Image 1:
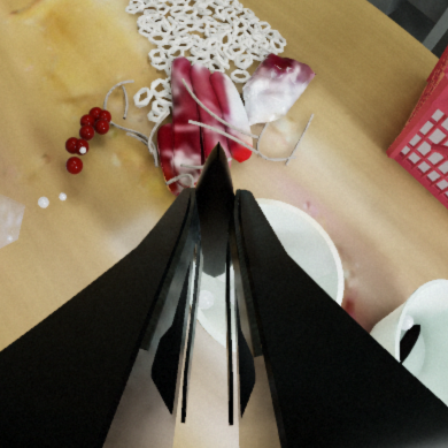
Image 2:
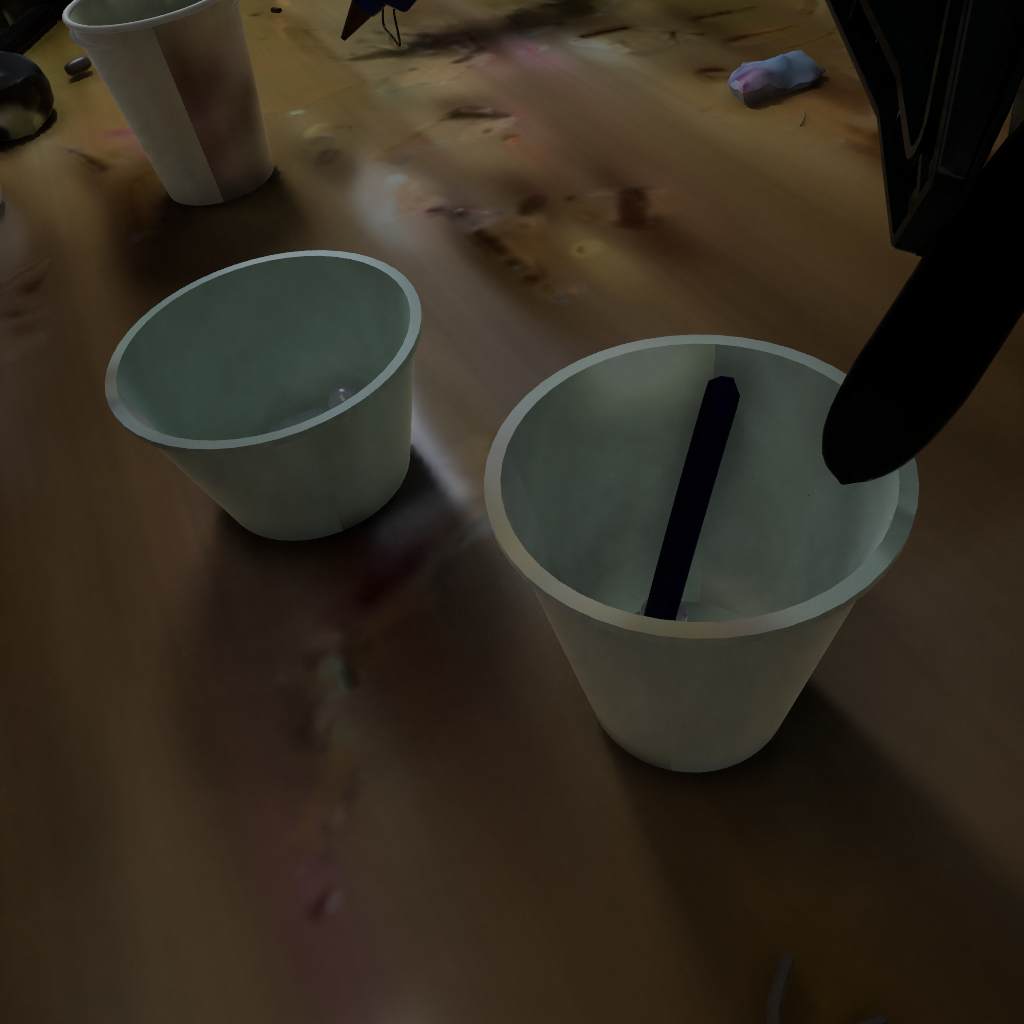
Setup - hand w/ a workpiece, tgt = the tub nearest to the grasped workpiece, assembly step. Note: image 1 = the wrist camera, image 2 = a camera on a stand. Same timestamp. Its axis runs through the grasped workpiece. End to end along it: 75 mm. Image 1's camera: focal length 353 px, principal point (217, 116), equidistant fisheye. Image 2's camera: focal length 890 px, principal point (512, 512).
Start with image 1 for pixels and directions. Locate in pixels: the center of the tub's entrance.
(270, 274)
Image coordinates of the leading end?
(214, 271)
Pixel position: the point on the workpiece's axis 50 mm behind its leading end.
(213, 207)
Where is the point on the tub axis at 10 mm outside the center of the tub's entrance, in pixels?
(279, 269)
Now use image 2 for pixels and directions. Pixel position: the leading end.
(846, 471)
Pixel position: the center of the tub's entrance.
(691, 462)
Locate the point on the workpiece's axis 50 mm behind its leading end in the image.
(1000, 236)
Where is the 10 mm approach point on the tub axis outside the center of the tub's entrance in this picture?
(692, 420)
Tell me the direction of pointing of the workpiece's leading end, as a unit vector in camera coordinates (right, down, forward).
[-0.04, 0.51, 0.86]
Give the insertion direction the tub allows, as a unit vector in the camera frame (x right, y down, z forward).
[0.13, 0.67, 0.73]
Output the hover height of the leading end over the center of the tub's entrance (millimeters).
2.8 mm
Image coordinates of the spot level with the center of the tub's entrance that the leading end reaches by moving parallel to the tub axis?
(843, 483)
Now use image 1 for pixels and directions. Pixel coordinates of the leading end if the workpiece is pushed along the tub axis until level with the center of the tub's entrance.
(212, 272)
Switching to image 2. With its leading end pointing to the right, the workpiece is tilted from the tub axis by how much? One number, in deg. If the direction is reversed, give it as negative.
-12.3
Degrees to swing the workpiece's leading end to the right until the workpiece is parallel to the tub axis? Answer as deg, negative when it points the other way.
+12.3
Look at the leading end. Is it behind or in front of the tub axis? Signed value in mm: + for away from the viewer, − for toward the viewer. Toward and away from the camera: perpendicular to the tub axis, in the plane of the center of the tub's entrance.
-1.6
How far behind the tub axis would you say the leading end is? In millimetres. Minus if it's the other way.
-1.6
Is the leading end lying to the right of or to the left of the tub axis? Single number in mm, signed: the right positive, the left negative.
+25.3
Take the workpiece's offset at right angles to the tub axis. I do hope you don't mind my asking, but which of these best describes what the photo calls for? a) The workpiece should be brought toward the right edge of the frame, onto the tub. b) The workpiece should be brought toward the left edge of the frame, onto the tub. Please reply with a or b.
b
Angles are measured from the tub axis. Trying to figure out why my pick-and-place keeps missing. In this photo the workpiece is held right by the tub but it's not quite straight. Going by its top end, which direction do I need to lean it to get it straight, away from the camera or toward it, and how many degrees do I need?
Away from the camera, 9.2°
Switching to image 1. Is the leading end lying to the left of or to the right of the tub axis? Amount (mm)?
left, 25.3 mm
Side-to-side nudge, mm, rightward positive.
25.3 mm
